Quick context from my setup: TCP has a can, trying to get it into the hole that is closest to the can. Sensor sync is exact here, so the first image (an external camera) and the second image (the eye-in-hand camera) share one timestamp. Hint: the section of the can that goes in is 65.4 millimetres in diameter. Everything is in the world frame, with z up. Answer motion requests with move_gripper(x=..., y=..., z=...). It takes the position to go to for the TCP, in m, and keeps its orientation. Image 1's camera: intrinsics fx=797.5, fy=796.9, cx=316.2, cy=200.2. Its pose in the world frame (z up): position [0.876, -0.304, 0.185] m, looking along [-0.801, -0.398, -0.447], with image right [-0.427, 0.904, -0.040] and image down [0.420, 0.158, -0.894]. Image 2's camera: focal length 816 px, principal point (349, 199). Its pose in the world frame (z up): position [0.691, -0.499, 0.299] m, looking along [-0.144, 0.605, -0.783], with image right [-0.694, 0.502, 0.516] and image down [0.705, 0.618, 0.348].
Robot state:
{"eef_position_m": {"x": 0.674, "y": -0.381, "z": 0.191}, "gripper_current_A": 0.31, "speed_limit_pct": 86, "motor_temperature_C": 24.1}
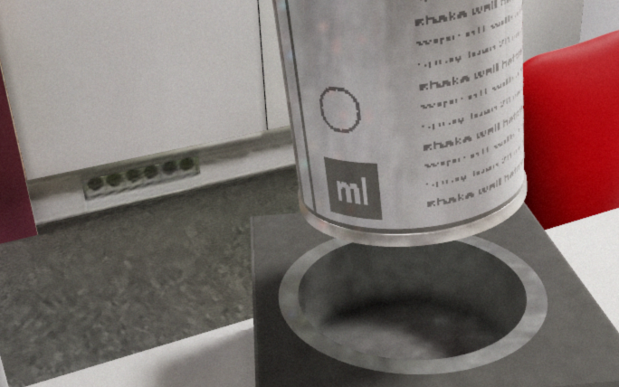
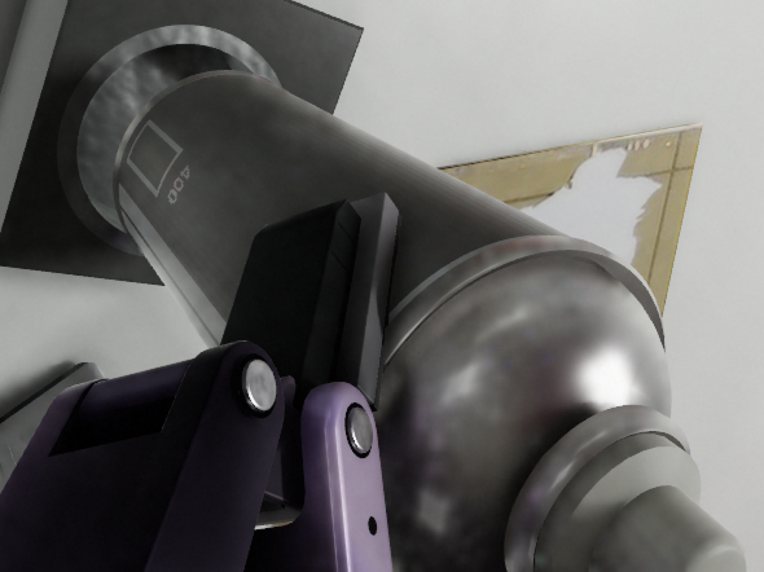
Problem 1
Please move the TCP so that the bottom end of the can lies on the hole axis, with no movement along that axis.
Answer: move_gripper(x=0.675, y=-0.380, z=0.191)
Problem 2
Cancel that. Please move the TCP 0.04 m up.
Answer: move_gripper(x=0.674, y=-0.381, z=0.231)
